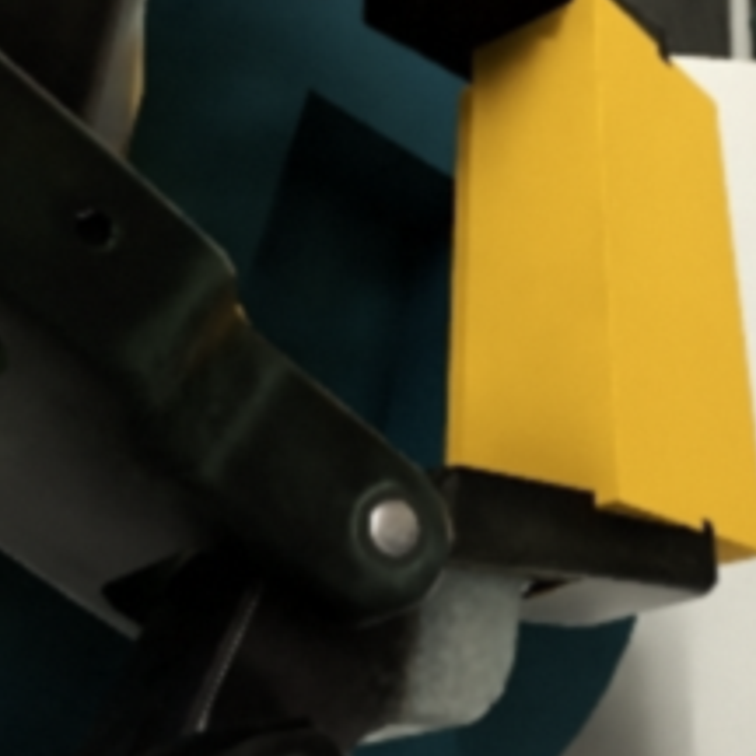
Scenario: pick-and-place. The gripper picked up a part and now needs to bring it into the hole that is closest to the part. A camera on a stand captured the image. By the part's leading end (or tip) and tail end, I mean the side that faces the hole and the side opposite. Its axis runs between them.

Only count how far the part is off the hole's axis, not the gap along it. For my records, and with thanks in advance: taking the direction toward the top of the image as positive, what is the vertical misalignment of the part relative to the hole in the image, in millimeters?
-7.7 mm
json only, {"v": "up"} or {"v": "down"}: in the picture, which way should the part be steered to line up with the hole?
{"v": "up"}
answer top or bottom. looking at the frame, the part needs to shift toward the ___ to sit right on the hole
top
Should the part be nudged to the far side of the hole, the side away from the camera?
No
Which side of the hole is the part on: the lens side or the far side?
the far side
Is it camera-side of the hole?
No.
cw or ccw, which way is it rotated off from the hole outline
ccw
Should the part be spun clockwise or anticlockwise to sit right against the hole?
clockwise
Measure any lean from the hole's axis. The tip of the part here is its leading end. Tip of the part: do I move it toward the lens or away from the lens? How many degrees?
Away from the lens, 7.3°
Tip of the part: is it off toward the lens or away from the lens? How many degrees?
Toward the lens, 7.3°
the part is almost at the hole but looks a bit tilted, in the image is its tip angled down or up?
its tip is angled up.
